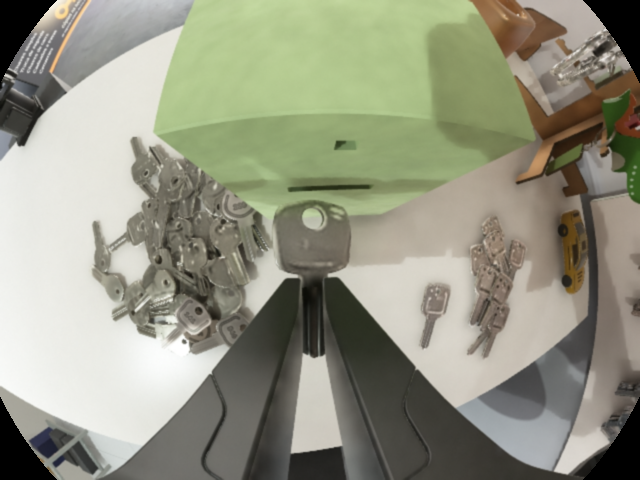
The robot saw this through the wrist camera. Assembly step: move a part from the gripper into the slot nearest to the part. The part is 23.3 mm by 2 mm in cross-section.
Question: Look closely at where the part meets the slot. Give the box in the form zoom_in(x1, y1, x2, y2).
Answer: zoom_in(160, 160, 420, 420)
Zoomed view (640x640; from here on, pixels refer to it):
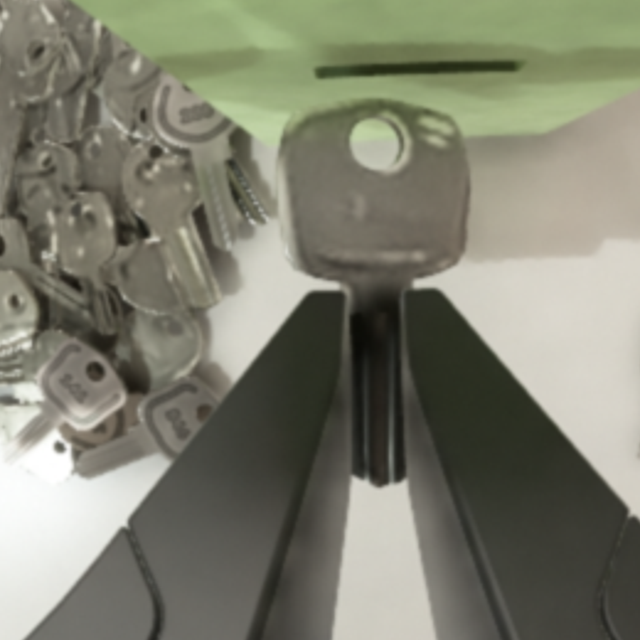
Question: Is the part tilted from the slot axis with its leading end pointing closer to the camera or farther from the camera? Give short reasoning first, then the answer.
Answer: Leading end at (375, 98)
30 mm back along its center line: (380, 353)
If it were straight, that would be at (388, 351)
The difference has a component of 2.1 px closer to the camera
At about 1.92 px/mm, that's 2.1 / 1.92 = 1.1 mm
Its back end leans asin(1.1 / 30) = 2° that way, so its leading end points farther from the camera
Answer: Farther
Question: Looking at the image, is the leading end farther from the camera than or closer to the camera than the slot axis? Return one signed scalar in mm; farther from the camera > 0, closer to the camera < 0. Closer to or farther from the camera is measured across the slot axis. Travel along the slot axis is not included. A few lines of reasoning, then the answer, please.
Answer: Leading end at (375, 98), slot at (421, 68)
Gap along the axis ≈ 5.0 mm
Pushed straight in, it lands at (373, 58)
Its miss has a component of 13.0 px closer to the camera
Scale that way ≈ 1.98 px/mm
Offset = 13.0 / 1.98 = 6.6 mm
Answer: -6.6
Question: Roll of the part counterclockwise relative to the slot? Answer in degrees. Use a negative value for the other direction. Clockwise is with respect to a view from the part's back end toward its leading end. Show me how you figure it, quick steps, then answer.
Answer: Across its leading end, its midline runs from (306, 96) to (440, 101)
Matched to the slot, that would run from (306, 100) to (443, 98)
So it's rolled about 13° clockwise
Answer: -13
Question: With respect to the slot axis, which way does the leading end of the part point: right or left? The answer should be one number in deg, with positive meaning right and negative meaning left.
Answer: 2
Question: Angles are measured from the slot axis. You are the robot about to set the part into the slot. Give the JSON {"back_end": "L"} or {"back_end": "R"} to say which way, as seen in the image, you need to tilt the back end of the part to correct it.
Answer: {"back_end": "R"}
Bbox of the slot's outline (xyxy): [312, 60, 530, 78]
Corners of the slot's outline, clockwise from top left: (312, 67), (530, 60), (518, 71), (316, 78)
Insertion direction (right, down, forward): [-0.05, -1.00, 0.03]
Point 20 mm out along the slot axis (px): (429, 222)
